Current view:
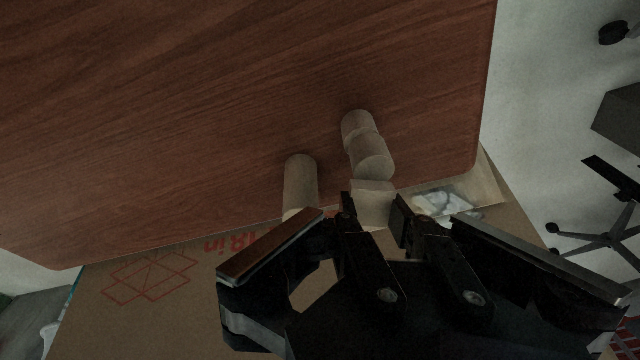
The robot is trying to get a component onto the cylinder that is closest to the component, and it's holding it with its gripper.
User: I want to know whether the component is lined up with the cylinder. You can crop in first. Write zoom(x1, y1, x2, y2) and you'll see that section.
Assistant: zoom(310, 150, 410, 250)
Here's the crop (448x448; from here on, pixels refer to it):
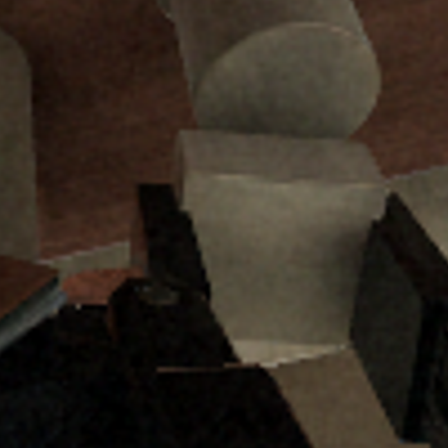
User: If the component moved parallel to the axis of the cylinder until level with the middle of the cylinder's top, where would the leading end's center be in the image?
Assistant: (250, 182)
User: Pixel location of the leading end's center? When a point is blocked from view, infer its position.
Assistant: (257, 214)
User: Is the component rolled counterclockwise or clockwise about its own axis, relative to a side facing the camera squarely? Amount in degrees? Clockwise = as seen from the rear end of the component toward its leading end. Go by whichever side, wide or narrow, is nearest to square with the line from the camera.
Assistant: 22° clockwise
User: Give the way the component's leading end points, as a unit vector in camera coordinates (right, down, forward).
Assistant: [0.03, -0.46, 0.89]
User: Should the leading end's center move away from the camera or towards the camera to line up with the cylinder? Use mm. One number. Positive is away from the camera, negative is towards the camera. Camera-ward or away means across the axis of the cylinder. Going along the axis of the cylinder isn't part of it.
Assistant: -16
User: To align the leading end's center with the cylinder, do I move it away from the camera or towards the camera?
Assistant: towards
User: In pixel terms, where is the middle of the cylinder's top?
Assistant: (287, 100)
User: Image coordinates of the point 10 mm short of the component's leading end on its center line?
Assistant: (267, 248)
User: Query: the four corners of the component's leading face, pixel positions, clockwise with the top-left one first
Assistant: (176, 126), (368, 140), (333, 294), (155, 282)
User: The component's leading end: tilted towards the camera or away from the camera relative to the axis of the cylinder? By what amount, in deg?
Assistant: 15° away
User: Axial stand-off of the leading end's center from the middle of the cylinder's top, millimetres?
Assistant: 7 mm
